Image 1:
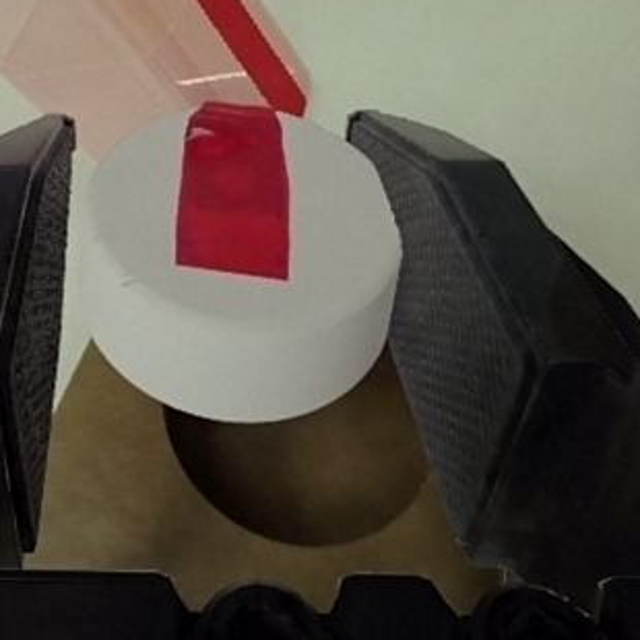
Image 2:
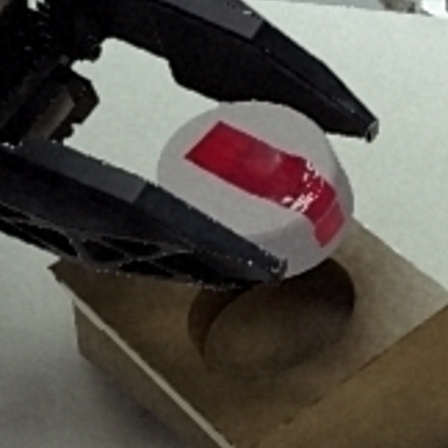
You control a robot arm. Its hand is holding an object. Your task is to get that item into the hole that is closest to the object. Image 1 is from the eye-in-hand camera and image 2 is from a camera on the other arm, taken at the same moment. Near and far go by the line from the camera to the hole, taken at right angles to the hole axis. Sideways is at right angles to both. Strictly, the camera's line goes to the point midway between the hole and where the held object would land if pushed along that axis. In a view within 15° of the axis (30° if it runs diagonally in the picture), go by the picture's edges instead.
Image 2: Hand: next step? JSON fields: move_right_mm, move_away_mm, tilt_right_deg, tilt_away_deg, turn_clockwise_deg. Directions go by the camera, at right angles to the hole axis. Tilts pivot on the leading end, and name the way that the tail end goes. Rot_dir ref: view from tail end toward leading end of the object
{"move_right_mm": -10.0, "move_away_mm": -2.1, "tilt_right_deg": -2, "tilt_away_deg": 12, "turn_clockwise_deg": 0}
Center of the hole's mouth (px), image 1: [298, 389]
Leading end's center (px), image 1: [232, 277]
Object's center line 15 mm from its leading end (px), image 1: [242, 194]
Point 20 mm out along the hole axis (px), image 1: [305, 330]
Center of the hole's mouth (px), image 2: [271, 309]
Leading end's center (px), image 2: [264, 207]
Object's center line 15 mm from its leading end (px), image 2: [245, 166]
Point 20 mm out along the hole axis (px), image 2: [238, 252]
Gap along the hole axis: 26.9 mm
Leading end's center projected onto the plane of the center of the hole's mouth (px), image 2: [306, 287]
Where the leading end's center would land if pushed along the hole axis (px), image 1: [234, 362]

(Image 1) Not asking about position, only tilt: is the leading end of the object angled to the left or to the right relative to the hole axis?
Left

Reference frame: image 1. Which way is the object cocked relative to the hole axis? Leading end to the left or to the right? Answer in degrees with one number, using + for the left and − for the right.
+4
